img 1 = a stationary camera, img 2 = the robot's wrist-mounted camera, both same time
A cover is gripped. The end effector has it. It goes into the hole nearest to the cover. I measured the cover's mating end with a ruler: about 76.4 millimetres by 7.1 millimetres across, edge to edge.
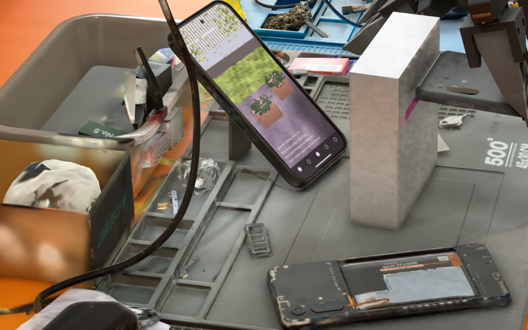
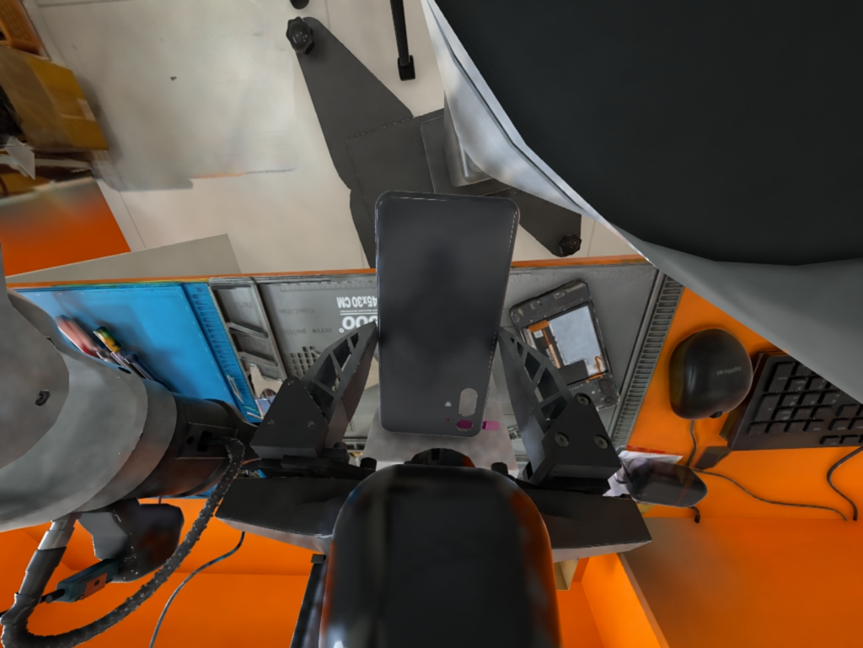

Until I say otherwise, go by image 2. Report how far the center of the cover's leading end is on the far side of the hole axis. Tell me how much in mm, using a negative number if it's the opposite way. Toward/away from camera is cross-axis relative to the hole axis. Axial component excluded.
-14.5
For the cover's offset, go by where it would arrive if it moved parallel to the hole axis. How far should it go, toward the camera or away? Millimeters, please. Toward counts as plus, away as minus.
-14.5 mm
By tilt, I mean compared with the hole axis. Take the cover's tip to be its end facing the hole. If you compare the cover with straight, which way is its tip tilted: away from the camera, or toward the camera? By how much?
Toward the camera, 2 degrees
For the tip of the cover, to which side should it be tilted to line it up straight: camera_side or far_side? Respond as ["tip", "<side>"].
["tip", "far_side"]
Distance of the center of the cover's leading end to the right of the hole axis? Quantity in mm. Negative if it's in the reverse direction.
-7.0
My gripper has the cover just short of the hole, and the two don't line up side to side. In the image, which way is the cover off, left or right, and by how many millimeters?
Left, 7.0 mm
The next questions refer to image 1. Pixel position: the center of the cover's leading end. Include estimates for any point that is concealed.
[426, 72]
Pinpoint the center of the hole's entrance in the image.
[420, 93]
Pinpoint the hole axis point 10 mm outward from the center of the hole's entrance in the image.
[432, 95]
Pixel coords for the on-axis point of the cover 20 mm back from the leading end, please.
[452, 77]
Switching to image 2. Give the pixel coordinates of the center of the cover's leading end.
[430, 433]
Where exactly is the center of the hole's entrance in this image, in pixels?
[439, 422]
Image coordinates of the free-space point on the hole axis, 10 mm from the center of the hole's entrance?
[440, 412]
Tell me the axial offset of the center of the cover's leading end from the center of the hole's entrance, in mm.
2.4 mm
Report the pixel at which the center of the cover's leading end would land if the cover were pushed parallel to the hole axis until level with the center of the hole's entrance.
[429, 435]
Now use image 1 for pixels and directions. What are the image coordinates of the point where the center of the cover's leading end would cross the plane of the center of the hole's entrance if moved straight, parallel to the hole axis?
[423, 72]
